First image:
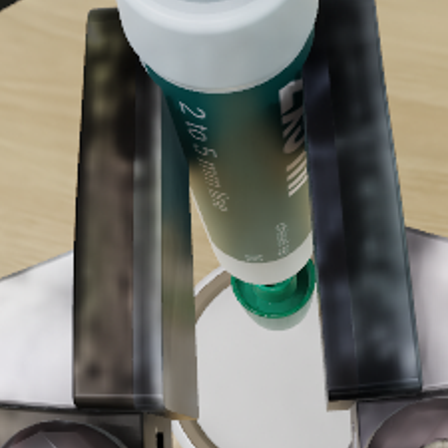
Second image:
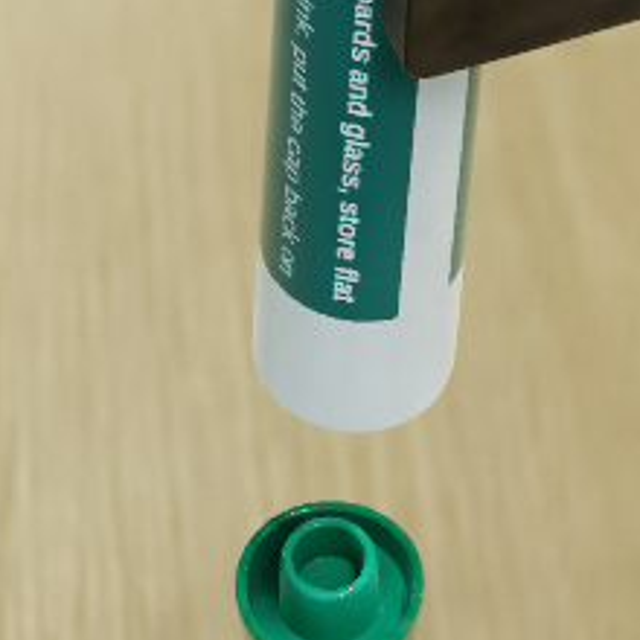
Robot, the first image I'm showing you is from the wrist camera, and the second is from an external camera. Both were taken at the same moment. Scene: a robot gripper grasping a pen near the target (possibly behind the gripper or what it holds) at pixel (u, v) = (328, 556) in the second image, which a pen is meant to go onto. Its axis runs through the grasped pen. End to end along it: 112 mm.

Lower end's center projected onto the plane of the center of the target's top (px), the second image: (358, 545)
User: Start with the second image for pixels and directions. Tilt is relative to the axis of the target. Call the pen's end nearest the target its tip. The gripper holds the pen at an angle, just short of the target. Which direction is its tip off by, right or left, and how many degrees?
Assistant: Left, 4 degrees
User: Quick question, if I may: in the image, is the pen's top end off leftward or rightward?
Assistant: It is off 4° rightward.
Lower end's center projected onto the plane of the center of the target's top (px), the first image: (273, 285)
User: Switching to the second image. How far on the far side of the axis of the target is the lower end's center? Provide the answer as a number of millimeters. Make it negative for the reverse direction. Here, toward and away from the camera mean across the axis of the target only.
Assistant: +1.1
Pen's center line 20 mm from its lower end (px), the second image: (363, 221)
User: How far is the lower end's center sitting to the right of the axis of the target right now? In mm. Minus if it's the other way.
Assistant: +3.0
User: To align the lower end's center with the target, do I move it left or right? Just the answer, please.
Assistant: Left
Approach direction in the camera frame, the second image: [0.03, 0.56, 0.82]
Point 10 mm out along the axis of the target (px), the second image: (326, 505)
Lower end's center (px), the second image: (353, 350)
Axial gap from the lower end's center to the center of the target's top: 36.0 mm
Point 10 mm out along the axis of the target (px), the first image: (269, 258)
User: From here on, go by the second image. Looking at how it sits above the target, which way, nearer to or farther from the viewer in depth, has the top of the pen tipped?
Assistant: Away from the viewer
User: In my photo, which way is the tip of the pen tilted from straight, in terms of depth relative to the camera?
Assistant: Toward the camera
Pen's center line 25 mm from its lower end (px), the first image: (255, 195)
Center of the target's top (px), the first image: (272, 271)
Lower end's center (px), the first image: (263, 235)
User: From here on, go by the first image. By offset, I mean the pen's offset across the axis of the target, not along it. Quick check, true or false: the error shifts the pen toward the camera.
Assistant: True
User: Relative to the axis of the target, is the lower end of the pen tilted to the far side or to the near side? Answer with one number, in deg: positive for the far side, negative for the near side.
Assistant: +4
